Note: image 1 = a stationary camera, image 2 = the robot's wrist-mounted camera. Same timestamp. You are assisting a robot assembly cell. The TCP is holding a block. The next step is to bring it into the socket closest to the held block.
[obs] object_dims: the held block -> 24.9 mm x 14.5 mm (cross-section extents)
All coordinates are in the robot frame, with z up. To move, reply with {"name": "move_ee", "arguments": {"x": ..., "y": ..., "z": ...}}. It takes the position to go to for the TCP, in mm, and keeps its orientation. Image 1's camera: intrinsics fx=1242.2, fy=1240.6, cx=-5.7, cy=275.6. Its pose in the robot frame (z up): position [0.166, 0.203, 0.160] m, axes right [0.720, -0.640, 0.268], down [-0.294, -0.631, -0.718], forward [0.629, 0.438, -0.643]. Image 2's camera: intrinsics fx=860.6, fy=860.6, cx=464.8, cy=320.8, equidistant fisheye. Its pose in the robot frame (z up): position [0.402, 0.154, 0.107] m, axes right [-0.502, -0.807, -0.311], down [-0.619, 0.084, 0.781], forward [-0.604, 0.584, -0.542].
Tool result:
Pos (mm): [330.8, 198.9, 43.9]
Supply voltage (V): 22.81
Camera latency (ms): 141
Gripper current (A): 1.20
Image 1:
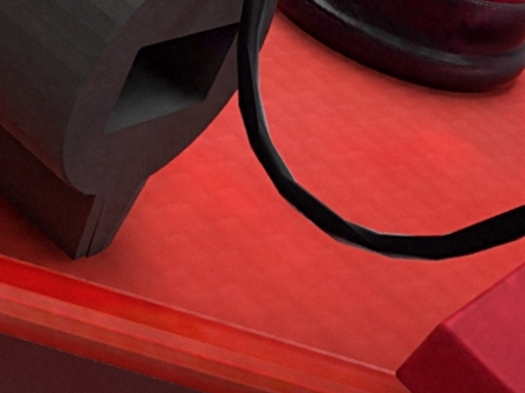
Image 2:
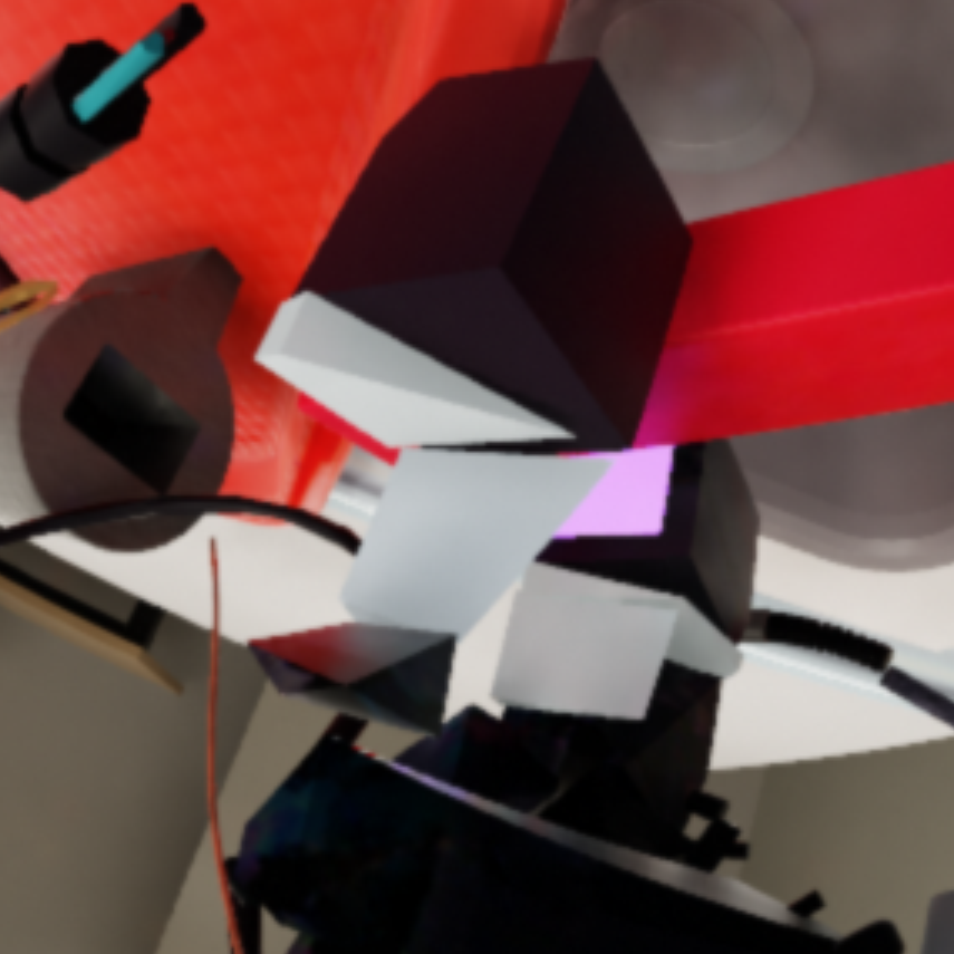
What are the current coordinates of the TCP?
[330.8, 198.9, 43.9]
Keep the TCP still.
{"name": "move_ee", "arguments": {"x": 330.8, "y": 198.9, "z": 43.9}}
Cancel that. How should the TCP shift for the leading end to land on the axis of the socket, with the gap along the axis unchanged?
{"name": "move_ee", "arguments": {"x": 328.6, "y": 198.9, "z": 46.2}}
